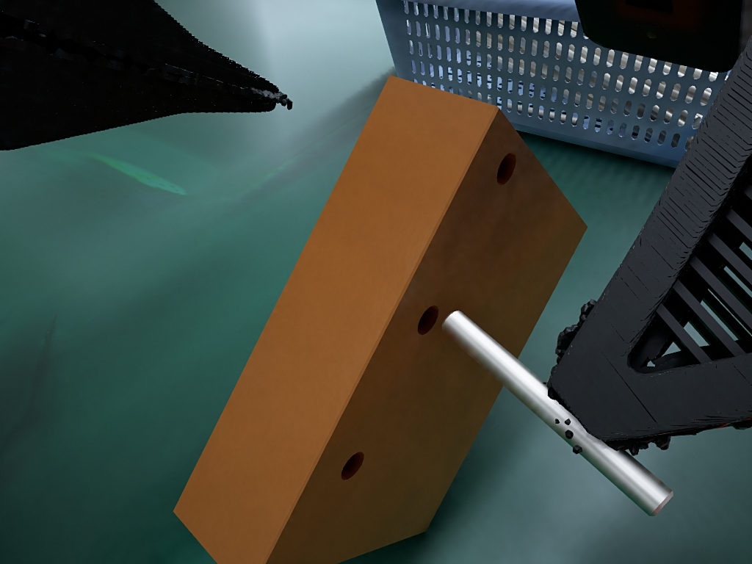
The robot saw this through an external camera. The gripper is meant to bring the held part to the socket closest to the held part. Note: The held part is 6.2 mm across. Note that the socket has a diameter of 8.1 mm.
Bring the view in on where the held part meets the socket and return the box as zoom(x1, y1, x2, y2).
zoom(380, 230, 580, 430)
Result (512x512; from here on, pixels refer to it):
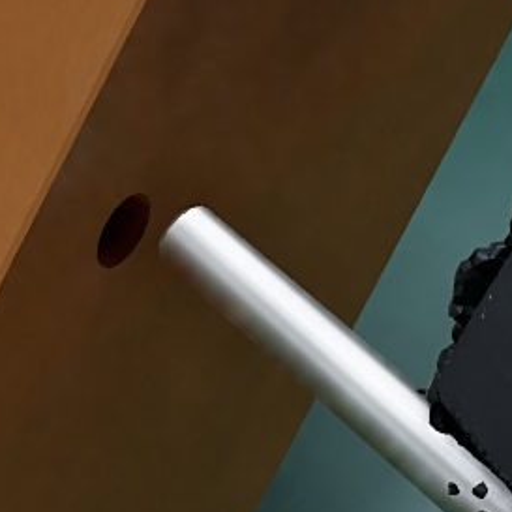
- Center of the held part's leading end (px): (179, 229)
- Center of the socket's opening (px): (123, 231)
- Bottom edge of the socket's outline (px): (102, 268)
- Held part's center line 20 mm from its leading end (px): (347, 375)
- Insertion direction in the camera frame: [-0.73, -0.41, 0.55]
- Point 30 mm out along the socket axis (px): (403, 391)
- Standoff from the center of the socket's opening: 6.8 mm
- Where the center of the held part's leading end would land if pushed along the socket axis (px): (120, 196)

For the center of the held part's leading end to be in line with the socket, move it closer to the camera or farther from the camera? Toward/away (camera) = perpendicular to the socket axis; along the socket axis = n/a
Farther

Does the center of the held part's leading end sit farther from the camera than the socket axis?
No

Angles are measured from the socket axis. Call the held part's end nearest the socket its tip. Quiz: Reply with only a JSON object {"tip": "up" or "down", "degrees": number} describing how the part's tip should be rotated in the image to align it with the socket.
{"tip": "down", "degrees": 11}

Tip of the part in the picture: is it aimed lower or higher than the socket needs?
higher
